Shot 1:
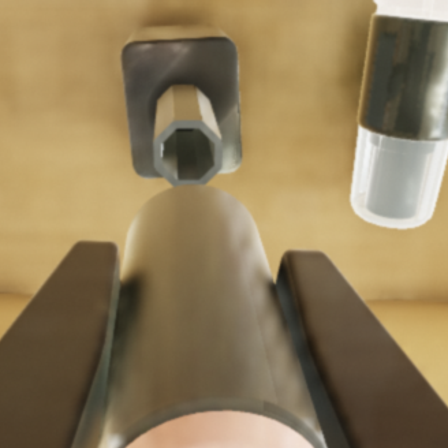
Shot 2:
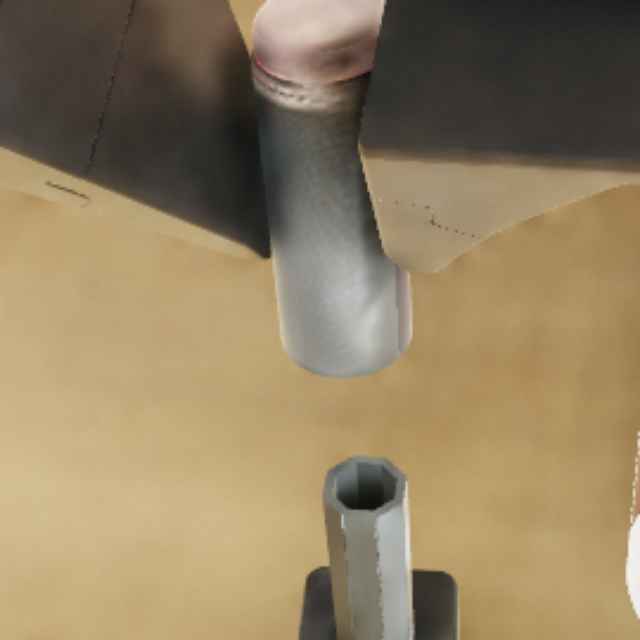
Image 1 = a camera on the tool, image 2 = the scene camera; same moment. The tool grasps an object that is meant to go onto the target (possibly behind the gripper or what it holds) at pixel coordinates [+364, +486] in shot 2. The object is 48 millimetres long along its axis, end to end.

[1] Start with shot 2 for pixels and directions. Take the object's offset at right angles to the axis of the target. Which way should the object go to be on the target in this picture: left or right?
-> right

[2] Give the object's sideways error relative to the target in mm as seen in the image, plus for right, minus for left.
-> -0.9 mm

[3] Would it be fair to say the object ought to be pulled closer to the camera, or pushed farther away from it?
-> pushed

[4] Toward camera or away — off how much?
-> 3.1 mm toward the camera.

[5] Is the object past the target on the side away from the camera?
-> No
